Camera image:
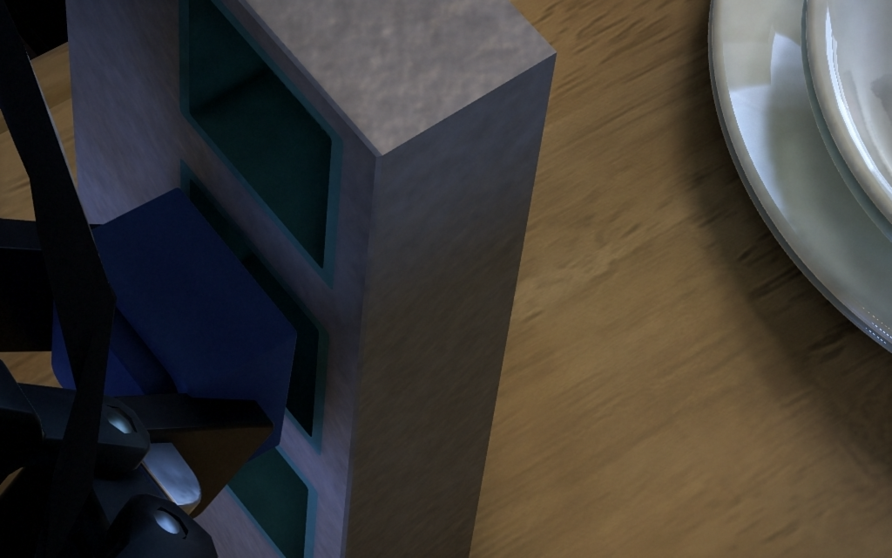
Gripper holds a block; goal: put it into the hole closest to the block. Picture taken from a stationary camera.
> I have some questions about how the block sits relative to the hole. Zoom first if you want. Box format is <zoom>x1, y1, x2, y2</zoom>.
<zoom>0, 28, 530, 558</zoom>
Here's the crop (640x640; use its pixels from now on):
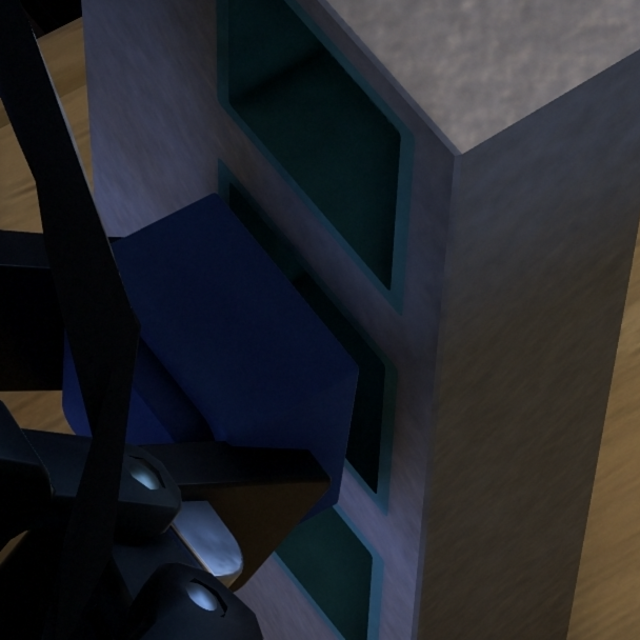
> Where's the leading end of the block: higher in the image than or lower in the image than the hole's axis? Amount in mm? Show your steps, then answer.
Leading end at (278, 348), hole at (304, 340)
Gap along the axis ≈ 3.9 mm
Pushed straight in, it lands at (303, 333)
Its miss has a component of 6.3 px up in the image
Scale that way ≈ 7.87 px/mm
Offset = 6.3 / 7.87 = 0.8 mm
So: 0.8 mm higher
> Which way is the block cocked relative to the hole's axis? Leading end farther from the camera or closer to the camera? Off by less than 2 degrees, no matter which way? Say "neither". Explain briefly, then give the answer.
If it were straight, the block would be seen about 72° from end-on
It's seen about 69° from end-on
Its back end leans 72 - 69 = 3° closer to the camera, so its leading end points farther from the camera
So: Farther
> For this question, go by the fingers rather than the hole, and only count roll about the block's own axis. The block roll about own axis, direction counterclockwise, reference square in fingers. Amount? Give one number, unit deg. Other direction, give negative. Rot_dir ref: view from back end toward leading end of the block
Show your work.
Across its leading end, its midline runs from (209, 262) to (350, 437)
Square in the fingers, that would run from (209, 259) to (349, 440)
So it's rolled about 2° counterclockwise
So: 2
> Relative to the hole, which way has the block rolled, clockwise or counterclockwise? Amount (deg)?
1 degree counterclockwise
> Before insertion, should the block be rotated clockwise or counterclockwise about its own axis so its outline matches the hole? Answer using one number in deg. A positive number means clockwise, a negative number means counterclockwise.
1
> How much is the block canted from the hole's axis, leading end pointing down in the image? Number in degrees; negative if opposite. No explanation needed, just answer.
3
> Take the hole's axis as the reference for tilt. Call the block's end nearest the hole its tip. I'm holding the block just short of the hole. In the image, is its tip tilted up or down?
Down
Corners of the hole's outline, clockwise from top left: (229, 180), (385, 365), (376, 495), (230, 318)
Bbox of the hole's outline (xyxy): [229, 180, 385, 495]
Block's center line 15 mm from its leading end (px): (179, 401)
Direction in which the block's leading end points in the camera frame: [0.79, -0.43, 0.43]
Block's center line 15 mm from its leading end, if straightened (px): (180, 408)
